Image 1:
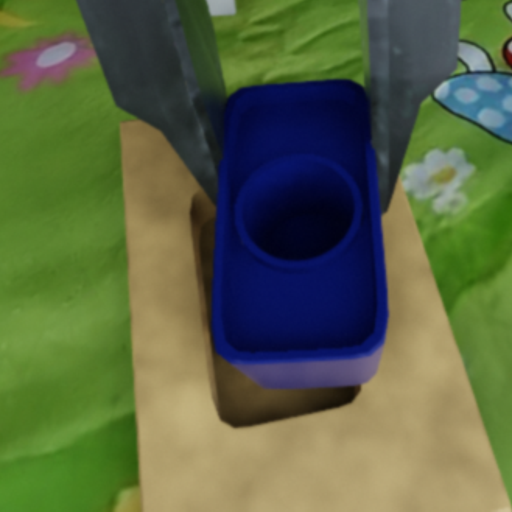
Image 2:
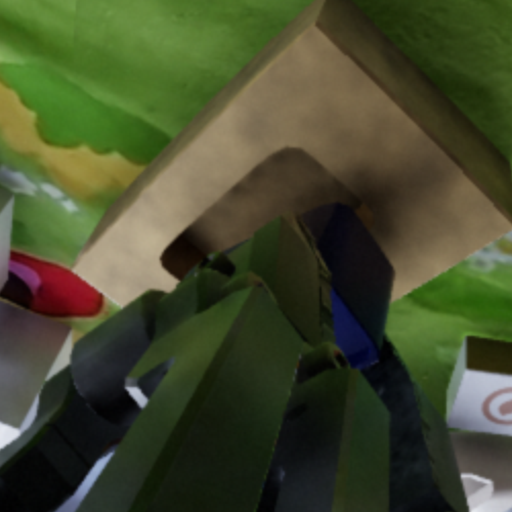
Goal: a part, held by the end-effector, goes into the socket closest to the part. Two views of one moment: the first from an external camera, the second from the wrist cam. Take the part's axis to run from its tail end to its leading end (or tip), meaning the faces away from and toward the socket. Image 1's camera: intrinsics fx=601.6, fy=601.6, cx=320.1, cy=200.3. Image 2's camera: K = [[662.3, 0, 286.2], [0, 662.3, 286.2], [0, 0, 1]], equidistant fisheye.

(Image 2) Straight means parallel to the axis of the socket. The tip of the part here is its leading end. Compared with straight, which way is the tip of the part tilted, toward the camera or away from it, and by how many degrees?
Away from the camera, 1.8°
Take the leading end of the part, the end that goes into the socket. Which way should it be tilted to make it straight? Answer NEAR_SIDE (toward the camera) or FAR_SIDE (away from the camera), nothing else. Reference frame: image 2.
NEAR_SIDE
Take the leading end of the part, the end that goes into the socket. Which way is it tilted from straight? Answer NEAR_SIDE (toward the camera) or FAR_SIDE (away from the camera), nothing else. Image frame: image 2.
FAR_SIDE
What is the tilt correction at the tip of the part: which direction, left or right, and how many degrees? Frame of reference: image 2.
Left, 6.9°
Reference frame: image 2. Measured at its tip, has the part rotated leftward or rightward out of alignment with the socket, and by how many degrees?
Rightward, 6.9°
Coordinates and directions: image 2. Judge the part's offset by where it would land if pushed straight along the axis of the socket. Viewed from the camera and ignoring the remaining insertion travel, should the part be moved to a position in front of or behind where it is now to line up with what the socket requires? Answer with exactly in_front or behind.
in_front
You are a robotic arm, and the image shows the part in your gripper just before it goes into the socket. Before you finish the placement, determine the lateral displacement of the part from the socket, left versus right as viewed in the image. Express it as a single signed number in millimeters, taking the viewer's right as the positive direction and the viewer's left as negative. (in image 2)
+7.9 mm
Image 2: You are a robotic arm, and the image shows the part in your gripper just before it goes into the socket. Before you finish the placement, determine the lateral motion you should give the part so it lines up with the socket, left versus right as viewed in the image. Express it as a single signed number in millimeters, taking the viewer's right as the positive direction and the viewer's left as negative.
-7.9 mm
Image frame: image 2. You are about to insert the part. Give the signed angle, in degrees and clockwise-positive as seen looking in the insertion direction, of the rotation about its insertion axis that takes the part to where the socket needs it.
-10.3°
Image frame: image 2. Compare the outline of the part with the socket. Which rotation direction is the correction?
Counterclockwise
